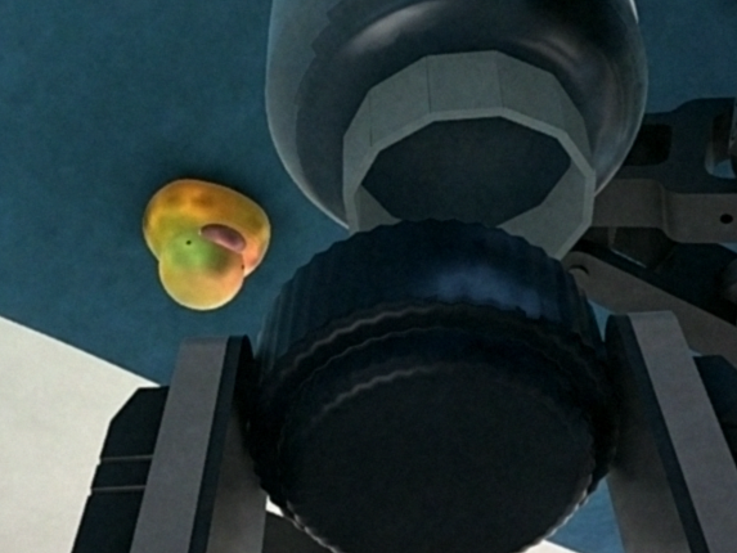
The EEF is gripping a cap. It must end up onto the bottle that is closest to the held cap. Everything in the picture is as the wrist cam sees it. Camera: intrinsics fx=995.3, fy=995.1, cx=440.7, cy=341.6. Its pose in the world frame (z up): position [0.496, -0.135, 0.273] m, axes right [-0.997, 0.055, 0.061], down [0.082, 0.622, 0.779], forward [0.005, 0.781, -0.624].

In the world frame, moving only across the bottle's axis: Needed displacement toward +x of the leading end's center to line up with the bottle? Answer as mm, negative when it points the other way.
-7
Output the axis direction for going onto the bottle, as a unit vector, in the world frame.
[0.00, 0.00, -1.00]
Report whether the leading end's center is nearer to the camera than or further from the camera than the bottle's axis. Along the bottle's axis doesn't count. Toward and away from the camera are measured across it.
Nearer
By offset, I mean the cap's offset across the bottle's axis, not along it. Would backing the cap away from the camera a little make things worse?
No
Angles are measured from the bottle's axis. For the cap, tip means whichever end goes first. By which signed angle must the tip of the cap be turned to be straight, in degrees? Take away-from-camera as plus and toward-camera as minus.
-12°
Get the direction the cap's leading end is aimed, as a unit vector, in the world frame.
[0.00, 0.21, -0.98]
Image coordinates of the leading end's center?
(429, 360)
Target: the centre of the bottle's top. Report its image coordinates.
(469, 209)
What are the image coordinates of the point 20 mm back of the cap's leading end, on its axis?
(436, 481)
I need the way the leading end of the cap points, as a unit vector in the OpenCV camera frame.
[-0.05, -0.63, 0.77]
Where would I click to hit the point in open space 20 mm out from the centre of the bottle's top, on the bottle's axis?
(481, 318)
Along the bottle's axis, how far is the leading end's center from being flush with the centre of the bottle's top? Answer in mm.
27 mm
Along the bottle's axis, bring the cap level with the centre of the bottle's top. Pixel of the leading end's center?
(418, 204)
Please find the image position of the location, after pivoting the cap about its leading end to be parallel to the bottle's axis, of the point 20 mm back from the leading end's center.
(438, 504)
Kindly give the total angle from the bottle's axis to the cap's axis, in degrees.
12°
